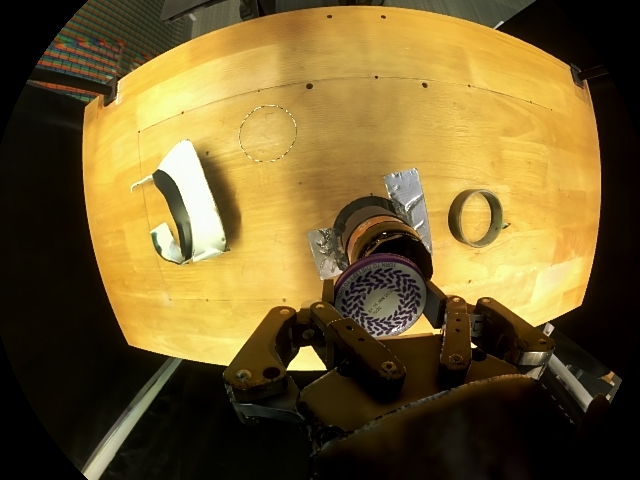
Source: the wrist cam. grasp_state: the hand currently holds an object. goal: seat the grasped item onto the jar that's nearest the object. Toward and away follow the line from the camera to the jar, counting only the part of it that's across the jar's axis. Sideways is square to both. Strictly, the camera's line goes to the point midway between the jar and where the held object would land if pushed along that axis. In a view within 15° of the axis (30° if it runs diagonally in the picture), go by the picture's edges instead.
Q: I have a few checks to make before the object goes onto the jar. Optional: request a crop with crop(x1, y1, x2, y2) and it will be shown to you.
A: crop(270, 190, 450, 370)
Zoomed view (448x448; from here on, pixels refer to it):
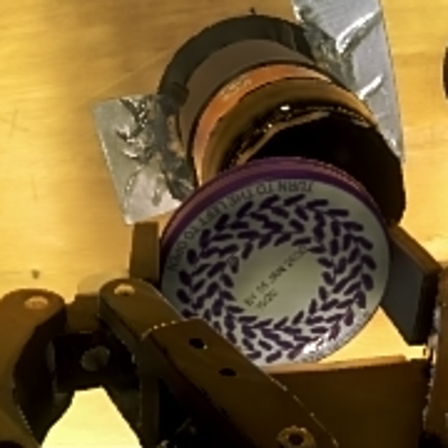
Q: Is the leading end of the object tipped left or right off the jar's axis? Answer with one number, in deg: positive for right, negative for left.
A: 1.9
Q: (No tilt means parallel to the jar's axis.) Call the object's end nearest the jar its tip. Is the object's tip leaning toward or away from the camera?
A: It's leaning toward the camera.
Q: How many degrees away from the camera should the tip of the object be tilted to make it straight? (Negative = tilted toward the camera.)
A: 3.9°
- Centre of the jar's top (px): (320, 210)
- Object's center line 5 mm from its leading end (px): (276, 277)
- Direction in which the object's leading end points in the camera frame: [0.05, -0.31, 0.95]
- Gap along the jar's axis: 23 mm
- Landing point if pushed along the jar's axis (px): (260, 233)
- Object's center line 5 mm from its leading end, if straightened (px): (276, 276)
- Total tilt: 4.4°
